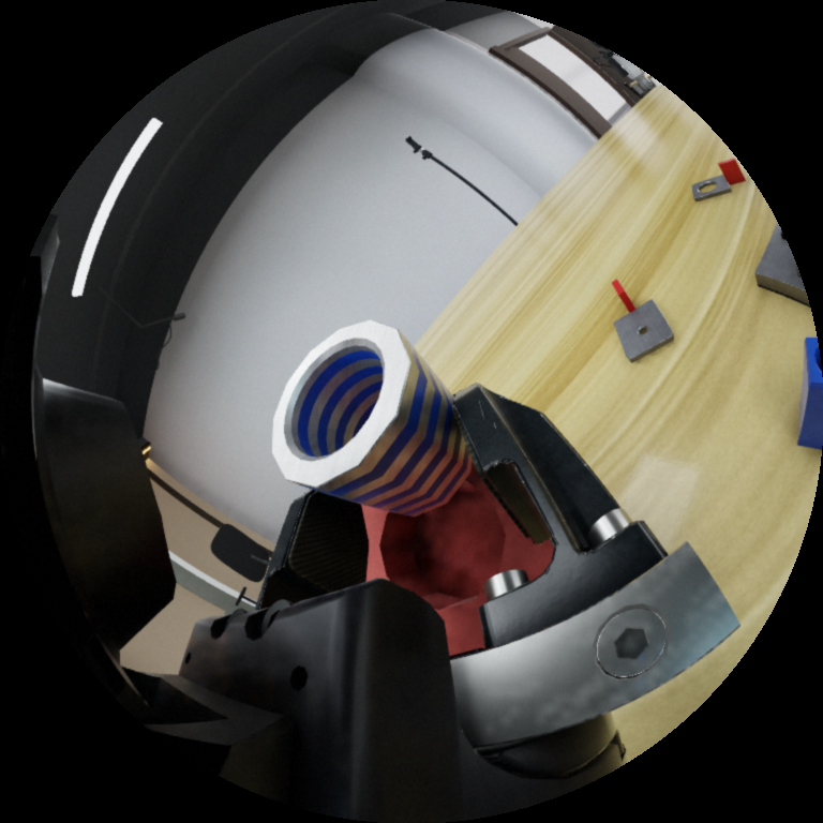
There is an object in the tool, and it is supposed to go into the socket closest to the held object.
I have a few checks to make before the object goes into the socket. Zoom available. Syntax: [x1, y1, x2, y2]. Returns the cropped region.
[240, 320, 620, 700]
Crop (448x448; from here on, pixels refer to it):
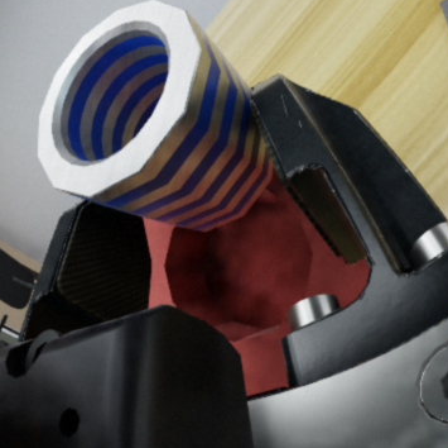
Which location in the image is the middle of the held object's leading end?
(204, 154)
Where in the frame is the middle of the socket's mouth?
(231, 262)
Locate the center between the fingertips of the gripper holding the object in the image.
(190, 136)
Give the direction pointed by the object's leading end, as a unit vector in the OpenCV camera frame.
[0.49, 0.43, 0.76]
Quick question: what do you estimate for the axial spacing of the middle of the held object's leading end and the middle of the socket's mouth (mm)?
11.1 mm
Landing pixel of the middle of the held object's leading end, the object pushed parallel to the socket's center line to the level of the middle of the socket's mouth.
(220, 165)
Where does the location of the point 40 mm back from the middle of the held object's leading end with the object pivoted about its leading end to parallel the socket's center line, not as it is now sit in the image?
(115, 94)
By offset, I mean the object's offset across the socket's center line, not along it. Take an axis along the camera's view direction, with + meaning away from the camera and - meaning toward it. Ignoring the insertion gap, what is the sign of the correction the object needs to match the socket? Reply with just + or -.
-
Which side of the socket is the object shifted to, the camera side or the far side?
The far side, 17.1 mm.
